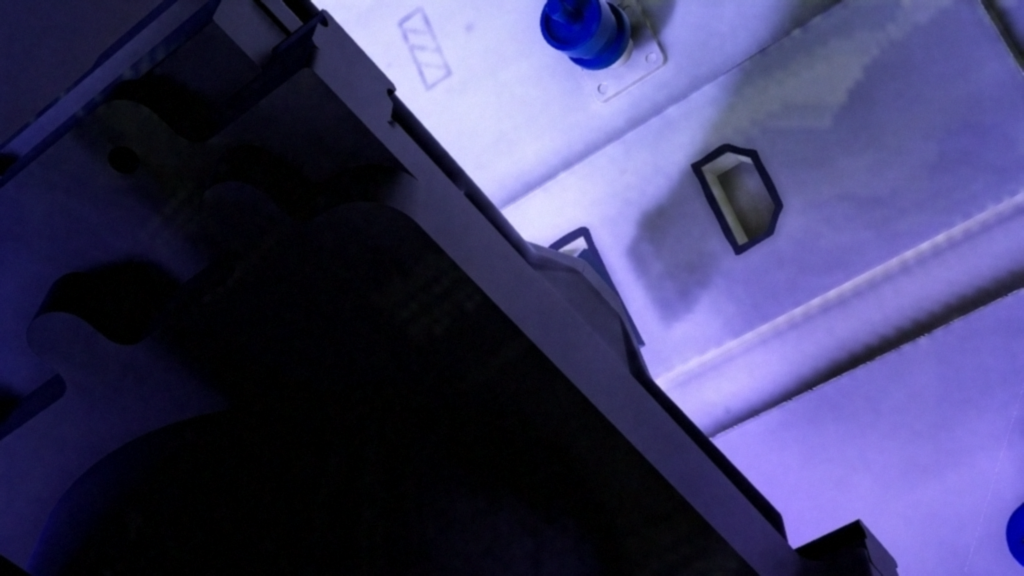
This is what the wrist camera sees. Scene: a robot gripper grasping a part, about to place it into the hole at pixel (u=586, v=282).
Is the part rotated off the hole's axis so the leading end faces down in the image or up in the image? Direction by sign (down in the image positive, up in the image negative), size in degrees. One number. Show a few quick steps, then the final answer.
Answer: Leading end at (610,312)
10 mm back along its center line: (591,309)
If it were straight, that would be at (590,309)
The difference has a component of 0.0 px down in the image
At about 5.28 px/mm, that's 0.0 / 5.28 = 0.0 mm
Its back end leans asin(0.0 / 10) = 0° that way
Answer: 0
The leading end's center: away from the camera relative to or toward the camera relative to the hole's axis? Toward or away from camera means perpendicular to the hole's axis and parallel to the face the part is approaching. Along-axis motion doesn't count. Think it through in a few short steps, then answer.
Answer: Leading end at (610,312), hole at (586,282)
Gap along the axis ≈ 13.0 mm
Pushed straight in, it lands at (634,317)
Its miss has a component of 54.5 px toward the camera
Scale that way ≈ 4.42 px/mm
Offset = 54.5 / 4.42 = 12.3 mm
Answer: Toward
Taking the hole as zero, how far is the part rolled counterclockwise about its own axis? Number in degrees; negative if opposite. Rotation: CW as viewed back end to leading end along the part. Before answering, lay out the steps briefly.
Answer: Across its leading end, its midline runs from (590,272) to (631,353)
Matched to the hole, that would run from (591,271) to (629,354)
So it's rolled about 3° counterclockwise
Answer: 3
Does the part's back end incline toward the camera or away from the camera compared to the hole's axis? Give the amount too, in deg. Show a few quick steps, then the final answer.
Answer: Leading end at (610,312)
10 mm back along its center line: (591,309)
If it were straight, that would be at (590,309)
The difference has a component of 0.6 px toward the camera
At about 4.84 px/mm, that's 0.6 / 4.84 = 0.1 mm
Its back end leans asin(0.1 / 10) = 1° that way, so its leading end points away from the camera
Answer: Toward, 1°
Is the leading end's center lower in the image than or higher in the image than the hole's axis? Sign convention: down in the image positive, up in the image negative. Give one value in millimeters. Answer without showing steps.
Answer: 5.0
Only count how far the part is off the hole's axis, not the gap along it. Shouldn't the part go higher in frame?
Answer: Yes
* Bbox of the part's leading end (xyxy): [576, 264, 645, 362]
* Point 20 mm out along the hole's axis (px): (545,273)
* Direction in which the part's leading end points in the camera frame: [0.45, 0.08, 0.89]
